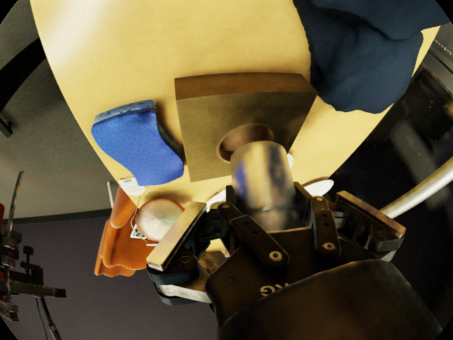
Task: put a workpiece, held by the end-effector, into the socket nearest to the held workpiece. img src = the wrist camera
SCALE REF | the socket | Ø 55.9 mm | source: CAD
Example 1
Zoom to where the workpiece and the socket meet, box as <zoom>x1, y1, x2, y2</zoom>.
<zoom>190, 80, 380, 270</zoom>
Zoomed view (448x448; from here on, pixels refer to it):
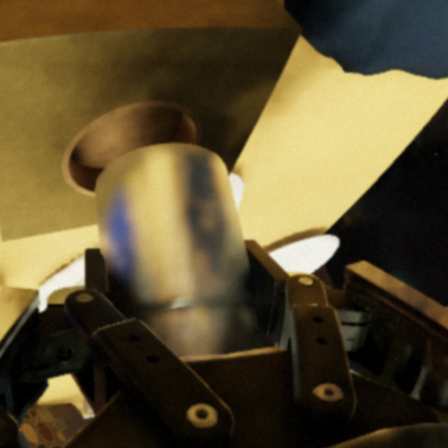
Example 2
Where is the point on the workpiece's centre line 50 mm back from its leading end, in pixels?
(178, 295)
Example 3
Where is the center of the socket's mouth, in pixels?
(133, 154)
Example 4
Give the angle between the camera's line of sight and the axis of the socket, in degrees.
55°
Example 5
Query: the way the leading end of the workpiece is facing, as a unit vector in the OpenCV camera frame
[-0.08, -0.92, 0.38]
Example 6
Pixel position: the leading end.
(159, 172)
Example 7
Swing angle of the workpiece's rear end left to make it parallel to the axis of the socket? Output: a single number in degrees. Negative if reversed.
-11
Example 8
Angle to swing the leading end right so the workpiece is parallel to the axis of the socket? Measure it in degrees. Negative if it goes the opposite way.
-11
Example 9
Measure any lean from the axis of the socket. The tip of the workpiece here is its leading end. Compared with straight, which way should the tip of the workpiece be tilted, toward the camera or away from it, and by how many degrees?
Away from the camera, 5°
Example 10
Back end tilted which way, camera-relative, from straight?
Away from the camera.
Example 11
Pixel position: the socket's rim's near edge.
(115, 114)
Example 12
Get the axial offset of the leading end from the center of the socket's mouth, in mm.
12 mm
